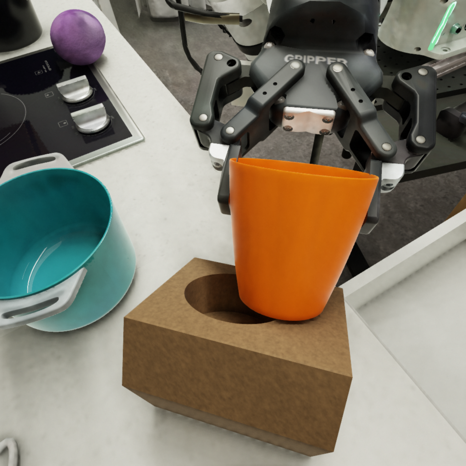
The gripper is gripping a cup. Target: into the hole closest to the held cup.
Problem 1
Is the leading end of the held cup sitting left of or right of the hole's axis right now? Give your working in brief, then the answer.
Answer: Leading end at (280, 299), hole at (237, 295)
Gap along the axis ≈ 2.0 mm
Pushed straight in, it lands at (280, 302)
Its miss has a component of 43.3 px right
Scale that way ≈ 1.65 px/mm
Offset = 43.3 / 1.65 = 26.2 mm
So: right
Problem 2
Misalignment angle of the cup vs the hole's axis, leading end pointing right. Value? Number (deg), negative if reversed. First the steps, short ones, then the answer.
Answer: Leading end at (280, 299)
50 mm back along its center line: (293, 219)
If it were straight, that would be at (294, 219)
The difference has a component of 0.8 px left
At about 1.8 px/mm, that's 0.8 / 1.8 = 0.4 mm
Its rear end leans asin(0.4 / 50) = 0° that way
So: 0
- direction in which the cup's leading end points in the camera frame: [-0.10, 0.96, 0.28]
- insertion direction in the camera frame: [-0.11, 0.95, 0.28]
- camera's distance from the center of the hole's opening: 21.0 cm
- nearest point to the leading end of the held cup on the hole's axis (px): (237, 292)
